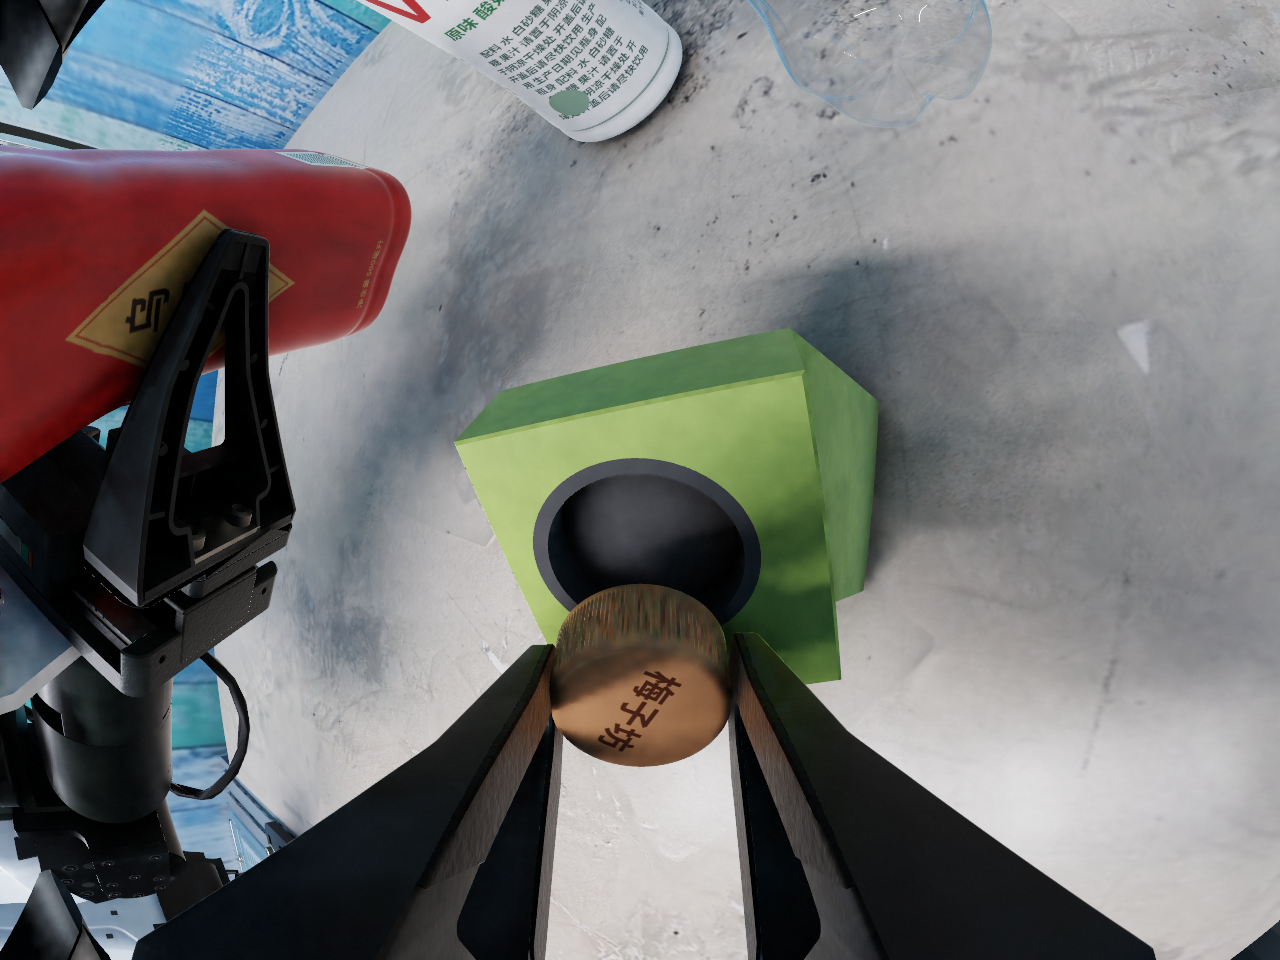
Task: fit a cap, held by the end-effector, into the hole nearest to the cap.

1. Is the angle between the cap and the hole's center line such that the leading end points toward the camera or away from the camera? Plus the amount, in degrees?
Away, 8°
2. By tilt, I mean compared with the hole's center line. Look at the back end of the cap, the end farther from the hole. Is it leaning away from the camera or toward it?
Toward it
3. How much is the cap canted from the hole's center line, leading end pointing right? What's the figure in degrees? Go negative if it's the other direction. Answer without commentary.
-6
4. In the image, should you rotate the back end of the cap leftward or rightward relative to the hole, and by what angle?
Leftward, 6°
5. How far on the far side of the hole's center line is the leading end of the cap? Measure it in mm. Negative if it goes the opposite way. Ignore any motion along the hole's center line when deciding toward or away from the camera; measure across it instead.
17.3
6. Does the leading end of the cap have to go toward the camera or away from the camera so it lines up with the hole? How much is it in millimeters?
Toward, 17.3 mm
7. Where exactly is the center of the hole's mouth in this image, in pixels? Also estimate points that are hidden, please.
x=644, y=561
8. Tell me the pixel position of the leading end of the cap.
x=641, y=653
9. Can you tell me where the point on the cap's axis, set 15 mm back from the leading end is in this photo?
x=639, y=712
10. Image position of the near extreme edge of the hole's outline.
x=660, y=475
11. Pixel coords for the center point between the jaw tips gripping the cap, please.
x=641, y=667
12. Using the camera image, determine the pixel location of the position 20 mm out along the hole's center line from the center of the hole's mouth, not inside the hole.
x=625, y=647
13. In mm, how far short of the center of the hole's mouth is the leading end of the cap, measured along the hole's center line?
4.3 mm
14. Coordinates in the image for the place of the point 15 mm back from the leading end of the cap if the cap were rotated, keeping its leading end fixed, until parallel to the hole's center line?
x=628, y=719
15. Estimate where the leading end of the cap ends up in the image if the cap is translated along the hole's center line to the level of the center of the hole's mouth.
x=644, y=636
